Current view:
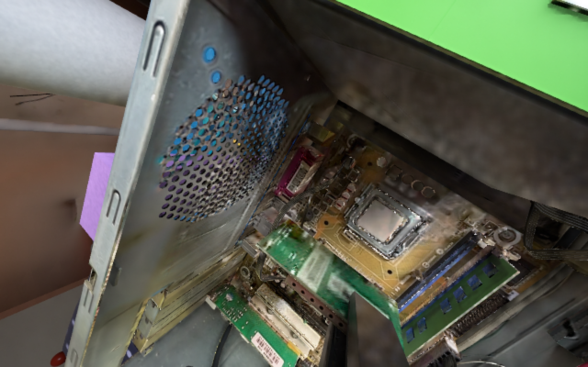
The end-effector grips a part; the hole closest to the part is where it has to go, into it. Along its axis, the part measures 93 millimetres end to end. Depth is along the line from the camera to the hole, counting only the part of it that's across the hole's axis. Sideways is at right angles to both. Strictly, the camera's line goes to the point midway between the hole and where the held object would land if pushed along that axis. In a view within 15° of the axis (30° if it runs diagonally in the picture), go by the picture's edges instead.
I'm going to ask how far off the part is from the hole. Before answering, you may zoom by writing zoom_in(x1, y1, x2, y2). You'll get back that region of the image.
zoom_in(160, 107, 420, 367)
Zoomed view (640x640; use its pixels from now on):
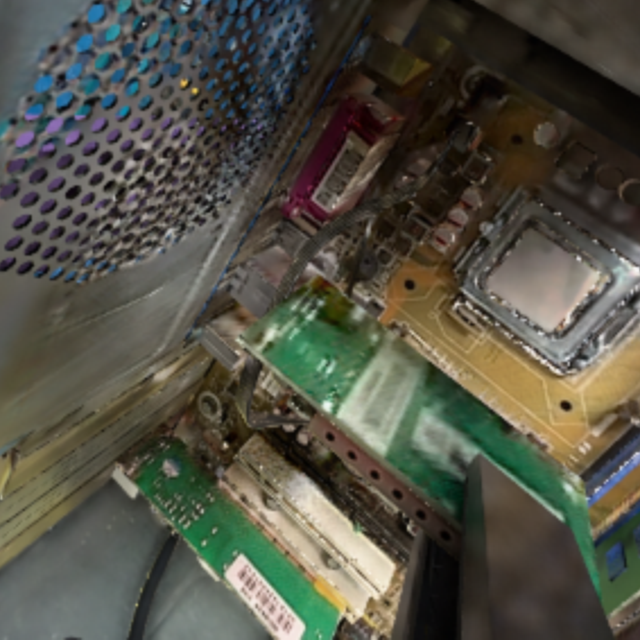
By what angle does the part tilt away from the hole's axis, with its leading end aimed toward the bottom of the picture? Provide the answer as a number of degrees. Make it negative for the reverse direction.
+1
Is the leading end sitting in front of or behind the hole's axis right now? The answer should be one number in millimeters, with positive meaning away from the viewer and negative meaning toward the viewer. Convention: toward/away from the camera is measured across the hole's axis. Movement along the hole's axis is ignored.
-1.9
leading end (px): (276, 311)
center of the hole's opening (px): (123, 190)
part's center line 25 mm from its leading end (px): (348, 370)
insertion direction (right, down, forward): [-0.77, -0.58, 0.26]
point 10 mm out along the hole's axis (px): (145, 209)
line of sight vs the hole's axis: 58°
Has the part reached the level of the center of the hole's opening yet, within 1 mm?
no
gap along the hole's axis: 61.7 mm
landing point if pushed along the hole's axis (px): (127, 182)
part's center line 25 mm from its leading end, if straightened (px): (347, 372)
